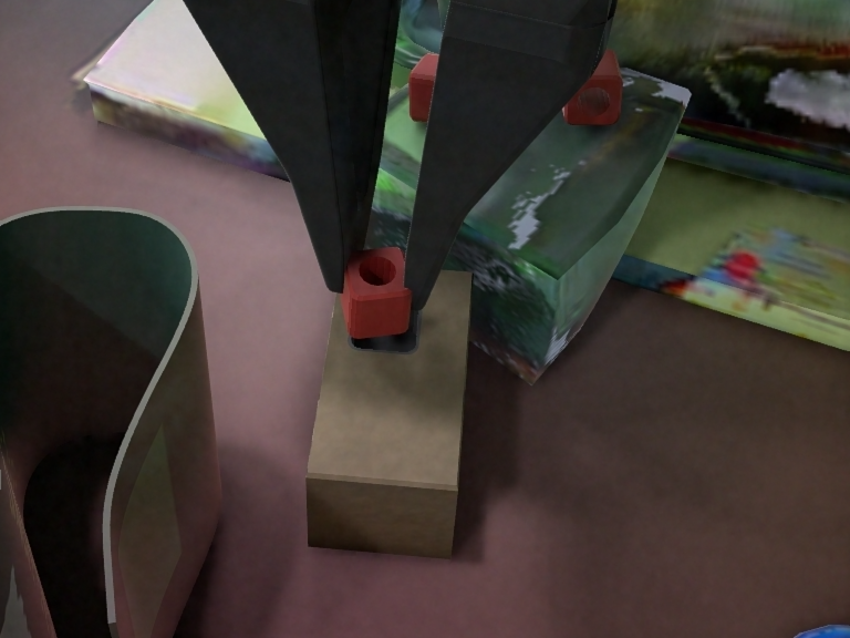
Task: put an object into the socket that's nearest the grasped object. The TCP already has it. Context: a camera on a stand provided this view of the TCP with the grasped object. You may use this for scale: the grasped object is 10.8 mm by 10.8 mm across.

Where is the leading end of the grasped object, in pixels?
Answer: (374,313)
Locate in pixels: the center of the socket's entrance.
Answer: (385,326)
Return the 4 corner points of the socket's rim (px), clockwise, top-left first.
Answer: (356,299), (419,305), (414,353), (349,347)
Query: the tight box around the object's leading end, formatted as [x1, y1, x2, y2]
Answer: [338, 286, 410, 342]
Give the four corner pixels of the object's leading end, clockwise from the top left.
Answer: (338,293), (398,286), (410,334), (349,342)
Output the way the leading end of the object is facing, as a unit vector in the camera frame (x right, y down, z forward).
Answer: [-0.08, 0.60, 0.79]
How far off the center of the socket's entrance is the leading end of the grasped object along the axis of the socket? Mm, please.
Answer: 5 mm
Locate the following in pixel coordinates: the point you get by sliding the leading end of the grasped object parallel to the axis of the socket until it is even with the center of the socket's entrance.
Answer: (373,332)
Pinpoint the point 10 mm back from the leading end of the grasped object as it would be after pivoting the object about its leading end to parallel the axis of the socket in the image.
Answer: (375,274)
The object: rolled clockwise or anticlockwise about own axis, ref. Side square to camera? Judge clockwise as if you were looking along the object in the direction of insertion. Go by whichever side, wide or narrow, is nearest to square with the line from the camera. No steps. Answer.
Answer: anticlockwise
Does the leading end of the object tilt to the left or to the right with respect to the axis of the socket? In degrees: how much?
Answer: 2° left
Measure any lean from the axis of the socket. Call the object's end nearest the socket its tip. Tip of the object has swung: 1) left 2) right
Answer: 1
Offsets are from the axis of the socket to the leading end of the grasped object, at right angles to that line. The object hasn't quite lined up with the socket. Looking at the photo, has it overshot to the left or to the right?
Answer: It has overshot to the left.
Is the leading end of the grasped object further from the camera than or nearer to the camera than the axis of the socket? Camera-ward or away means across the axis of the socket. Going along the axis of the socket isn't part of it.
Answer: nearer
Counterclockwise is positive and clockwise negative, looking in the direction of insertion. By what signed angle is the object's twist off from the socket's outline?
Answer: +17°
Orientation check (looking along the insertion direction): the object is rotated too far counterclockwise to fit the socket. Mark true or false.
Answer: True
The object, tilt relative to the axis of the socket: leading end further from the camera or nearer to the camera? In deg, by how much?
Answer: 5° further
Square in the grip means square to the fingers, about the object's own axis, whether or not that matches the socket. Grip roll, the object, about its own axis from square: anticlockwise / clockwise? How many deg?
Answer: 25° anticlockwise
